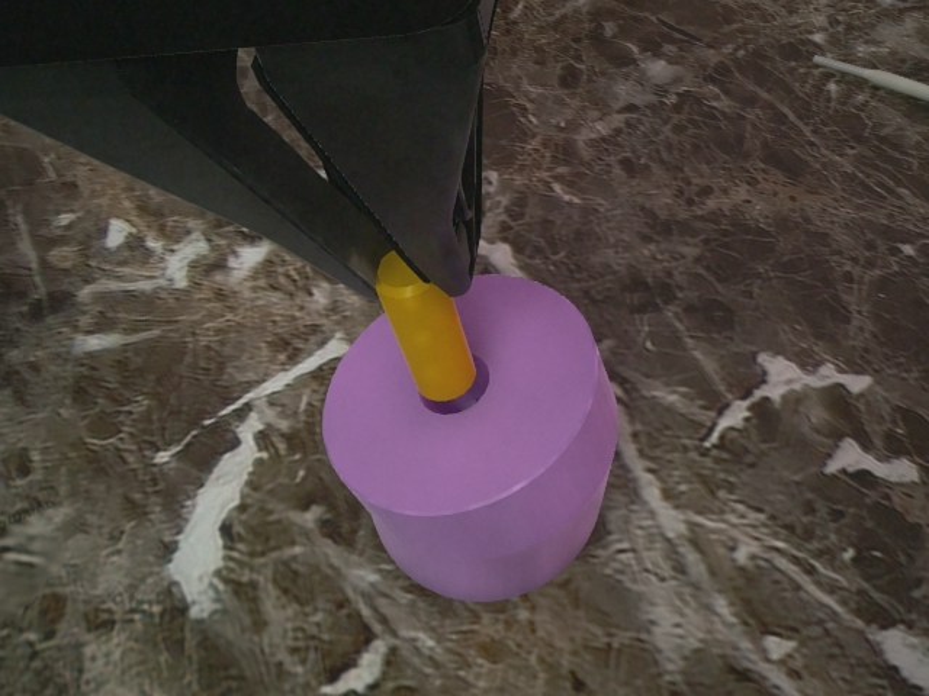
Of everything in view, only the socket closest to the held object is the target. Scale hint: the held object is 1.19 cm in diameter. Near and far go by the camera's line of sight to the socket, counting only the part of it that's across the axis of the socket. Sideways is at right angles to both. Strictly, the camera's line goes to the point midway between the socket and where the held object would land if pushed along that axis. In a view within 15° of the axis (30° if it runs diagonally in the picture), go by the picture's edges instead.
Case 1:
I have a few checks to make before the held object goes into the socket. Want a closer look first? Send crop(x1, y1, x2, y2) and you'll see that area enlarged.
crop(310, 220, 590, 500)
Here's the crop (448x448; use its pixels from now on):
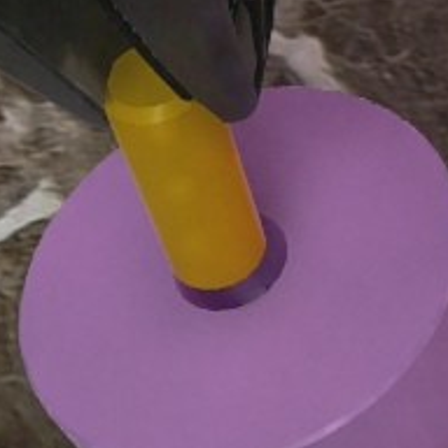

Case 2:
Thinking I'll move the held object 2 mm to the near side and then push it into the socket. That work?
No. That move goes the wrong way. Swing the held object's back end 6.3° left and 3.1° to the far side, pivoting on its leading end. Move the held object 2 mm to the far side. Then push it straight in.
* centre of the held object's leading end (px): [218, 254]
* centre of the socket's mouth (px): [230, 260]
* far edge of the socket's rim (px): [207, 222]
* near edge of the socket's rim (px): [254, 300]
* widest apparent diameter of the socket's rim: 120 px
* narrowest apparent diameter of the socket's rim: 90 px
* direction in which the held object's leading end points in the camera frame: [0.20, 0.61, 0.76]
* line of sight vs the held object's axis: 38.9°

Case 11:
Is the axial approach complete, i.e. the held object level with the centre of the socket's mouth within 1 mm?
no
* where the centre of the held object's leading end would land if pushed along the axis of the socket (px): [229, 272]
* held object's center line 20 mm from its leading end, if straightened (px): [158, 151]
